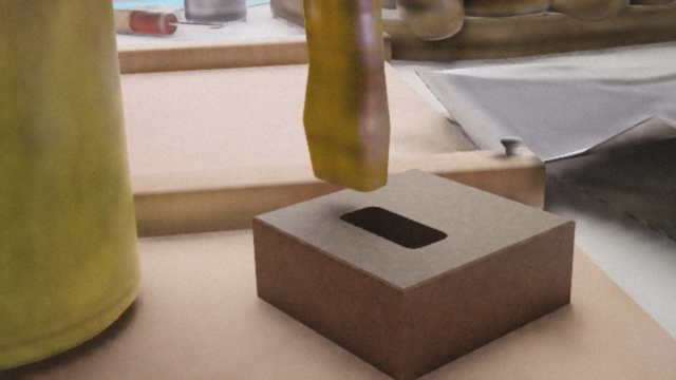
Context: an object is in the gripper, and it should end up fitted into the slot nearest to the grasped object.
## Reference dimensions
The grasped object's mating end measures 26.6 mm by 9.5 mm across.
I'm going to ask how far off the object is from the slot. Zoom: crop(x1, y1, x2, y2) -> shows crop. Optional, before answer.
crop(170, 0, 520, 350)
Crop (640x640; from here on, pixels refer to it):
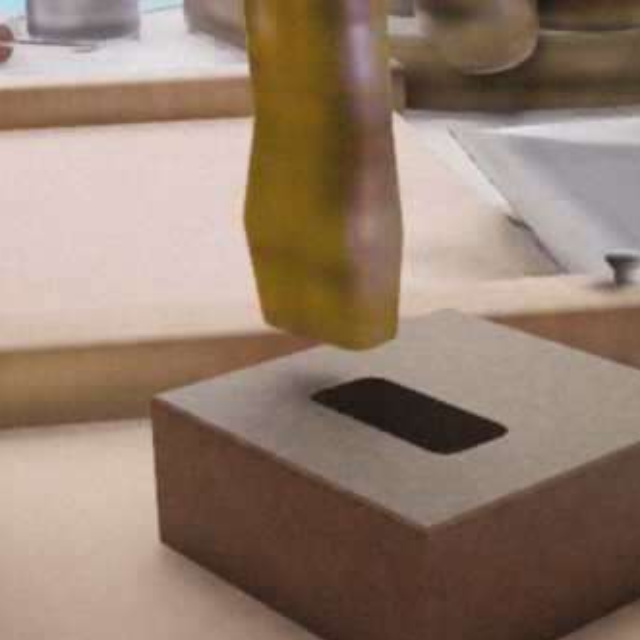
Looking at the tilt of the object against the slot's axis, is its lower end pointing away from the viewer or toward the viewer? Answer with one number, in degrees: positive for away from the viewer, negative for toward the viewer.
3
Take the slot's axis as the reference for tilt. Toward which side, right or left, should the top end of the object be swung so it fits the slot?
right
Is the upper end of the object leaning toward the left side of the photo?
Yes
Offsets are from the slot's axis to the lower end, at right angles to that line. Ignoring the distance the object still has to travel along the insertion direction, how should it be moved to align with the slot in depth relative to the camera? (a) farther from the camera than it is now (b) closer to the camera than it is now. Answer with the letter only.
b
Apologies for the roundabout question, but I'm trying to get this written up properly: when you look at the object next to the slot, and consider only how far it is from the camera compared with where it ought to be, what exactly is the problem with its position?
It's too far from the camera
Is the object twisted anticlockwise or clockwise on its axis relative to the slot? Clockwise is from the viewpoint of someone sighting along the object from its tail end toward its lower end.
anticlockwise
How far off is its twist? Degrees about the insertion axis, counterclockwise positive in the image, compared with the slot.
+7
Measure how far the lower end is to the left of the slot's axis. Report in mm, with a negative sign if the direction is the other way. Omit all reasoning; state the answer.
11.3
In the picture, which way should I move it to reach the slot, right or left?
right
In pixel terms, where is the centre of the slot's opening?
(406, 413)
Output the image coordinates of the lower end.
(329, 334)
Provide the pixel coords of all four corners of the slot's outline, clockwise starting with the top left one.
(302, 396), (373, 373), (517, 430), (444, 458)
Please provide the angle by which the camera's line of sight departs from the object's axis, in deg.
68°
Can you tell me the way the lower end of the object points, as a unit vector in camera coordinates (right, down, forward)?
[0.08, 0.92, 0.38]
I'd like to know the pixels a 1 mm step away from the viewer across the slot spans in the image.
2.6
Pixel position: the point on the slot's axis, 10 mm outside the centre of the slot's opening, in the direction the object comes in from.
(405, 349)
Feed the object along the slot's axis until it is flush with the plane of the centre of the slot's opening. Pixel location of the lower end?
(330, 382)
